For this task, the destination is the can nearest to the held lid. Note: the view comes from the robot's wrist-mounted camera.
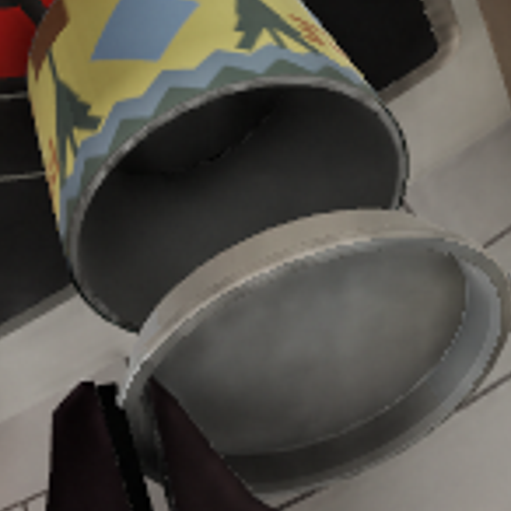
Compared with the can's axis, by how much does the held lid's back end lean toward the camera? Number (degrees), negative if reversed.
5

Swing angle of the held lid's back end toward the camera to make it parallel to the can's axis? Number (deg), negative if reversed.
-5

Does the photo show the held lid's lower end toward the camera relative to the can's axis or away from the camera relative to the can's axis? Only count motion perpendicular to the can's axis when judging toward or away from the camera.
away

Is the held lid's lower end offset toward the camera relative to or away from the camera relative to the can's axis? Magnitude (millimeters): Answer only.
away, 6.7 mm

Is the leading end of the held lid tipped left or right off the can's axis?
right

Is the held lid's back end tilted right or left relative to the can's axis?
left

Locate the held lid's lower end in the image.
(306, 345)

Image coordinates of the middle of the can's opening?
(247, 226)

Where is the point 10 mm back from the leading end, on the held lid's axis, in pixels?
(328, 393)

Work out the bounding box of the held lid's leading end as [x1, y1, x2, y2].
[127, 208, 468, 448]

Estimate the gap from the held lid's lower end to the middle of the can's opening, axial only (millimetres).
23.1 mm

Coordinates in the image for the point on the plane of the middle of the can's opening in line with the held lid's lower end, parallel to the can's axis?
(258, 247)
